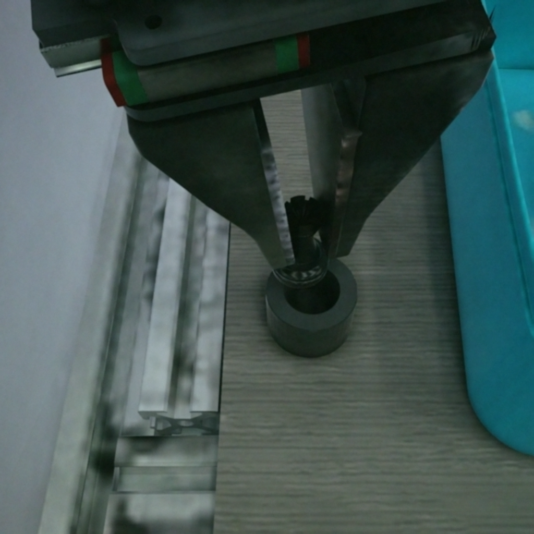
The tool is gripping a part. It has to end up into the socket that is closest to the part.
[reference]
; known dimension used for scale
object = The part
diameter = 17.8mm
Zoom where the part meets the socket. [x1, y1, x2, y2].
[190, 120, 390, 320]
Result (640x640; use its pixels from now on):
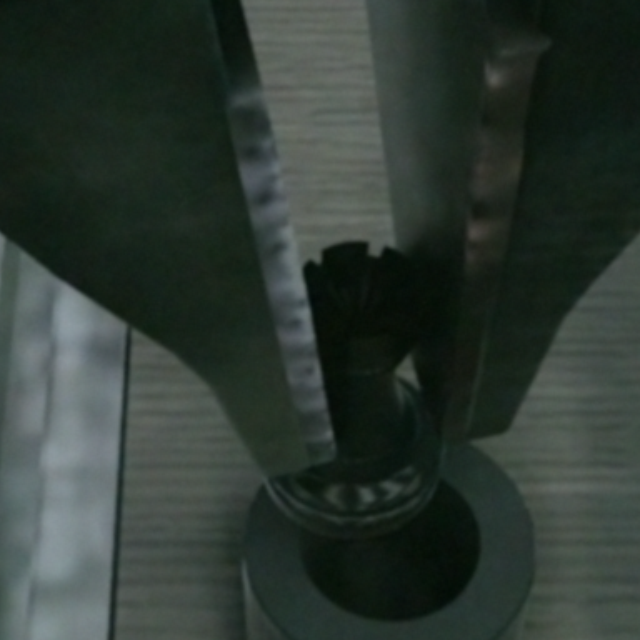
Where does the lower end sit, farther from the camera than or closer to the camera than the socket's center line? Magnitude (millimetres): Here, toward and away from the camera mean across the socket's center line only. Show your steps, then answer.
Lower end at (350, 467), socket at (389, 540)
Gap along the axis ≈ 16.6 mm
Pushed straight in, it lands at (347, 550)
Its miss has a component of 12.7 px closer to the camera
Scale that way ≈ 8.22 px/mm
Offset = 12.7 / 8.22 = 1.5 mm
Answer: 1.5 mm closer
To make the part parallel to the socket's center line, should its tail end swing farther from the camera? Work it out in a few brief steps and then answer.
If it were straight, the part would be seen about 32° from end-on
It's seen about 34° from end-on
Its tail end leans 34 - 32 = 2° farther from the camera, so its lower end points closer to the camera
Answer: No
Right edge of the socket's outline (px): (481, 545)
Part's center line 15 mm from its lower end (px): (355, 374)
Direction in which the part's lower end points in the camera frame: [0.02, 0.56, 0.83]
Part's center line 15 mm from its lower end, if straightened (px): (353, 379)
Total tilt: 2°
